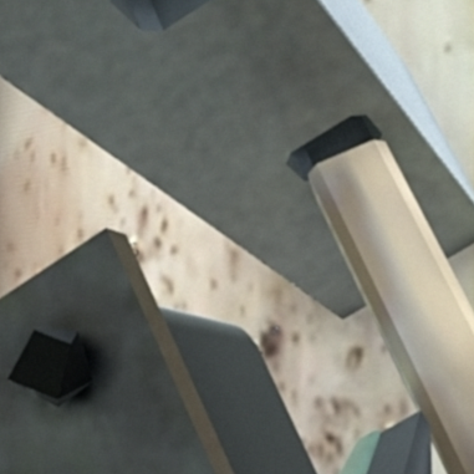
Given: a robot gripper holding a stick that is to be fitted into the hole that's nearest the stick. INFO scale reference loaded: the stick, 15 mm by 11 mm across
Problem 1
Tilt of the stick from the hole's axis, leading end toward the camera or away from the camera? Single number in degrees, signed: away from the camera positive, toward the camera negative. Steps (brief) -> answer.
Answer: If it were straight, the stick would be seen about 59° from end-on
It's seen about 60° from end-on
Its rear end leans 60 - 59 = 1° away from the camera, so its leading end points toward the camera
=> -1
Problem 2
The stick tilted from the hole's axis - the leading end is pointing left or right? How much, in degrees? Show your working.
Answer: Leading end at [348, 167]
30 mm back along its center line: [416, 304]
If it were straight, that would be at [415, 304]
The difference has a component of 0.9 px right
At about 5.89 px/mm, that's 0.9 / 5.89 = 0.2 mm
Its rear end leans asin(0.2 / 30) = 0° that way
=> 0°
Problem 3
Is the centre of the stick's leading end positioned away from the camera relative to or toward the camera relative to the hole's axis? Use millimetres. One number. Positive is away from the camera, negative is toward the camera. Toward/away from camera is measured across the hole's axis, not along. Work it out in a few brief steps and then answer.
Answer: Leading end at [348, 167], hole at [334, 148]
Gap along the axis ≈ 7.2 mm
Pushed straight in, it lands at [333, 137]
Its miss has a component of 10.6 px toward the camera
Scale that way ≈ 2.88 px/mm
Offset = 10.6 / 2.88 = 3.7 mm
=> -3.7
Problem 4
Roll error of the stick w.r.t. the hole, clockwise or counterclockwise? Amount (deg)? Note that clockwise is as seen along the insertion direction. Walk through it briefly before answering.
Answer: Across its leading end, its midline runs from [310, 183] to [386, 151]
Matched to the hole, that would run from [313, 188] to [384, 146]
So it's rolled about 16° clockwise
=> 16° clockwise
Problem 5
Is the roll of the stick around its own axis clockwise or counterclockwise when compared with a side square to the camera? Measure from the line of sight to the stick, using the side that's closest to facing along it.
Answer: clockwise
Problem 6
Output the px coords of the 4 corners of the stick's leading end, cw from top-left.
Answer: [306, 168], [384, 135], [388, 166], [314, 198]
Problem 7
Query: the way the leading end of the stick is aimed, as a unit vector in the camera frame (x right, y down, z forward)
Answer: [-0.39, -0.82, 0.42]
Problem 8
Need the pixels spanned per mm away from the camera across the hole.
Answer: 2.8
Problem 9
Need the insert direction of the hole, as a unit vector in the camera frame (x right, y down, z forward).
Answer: [-0.38, -0.82, 0.43]
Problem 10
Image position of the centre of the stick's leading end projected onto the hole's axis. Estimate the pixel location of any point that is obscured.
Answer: [349, 178]
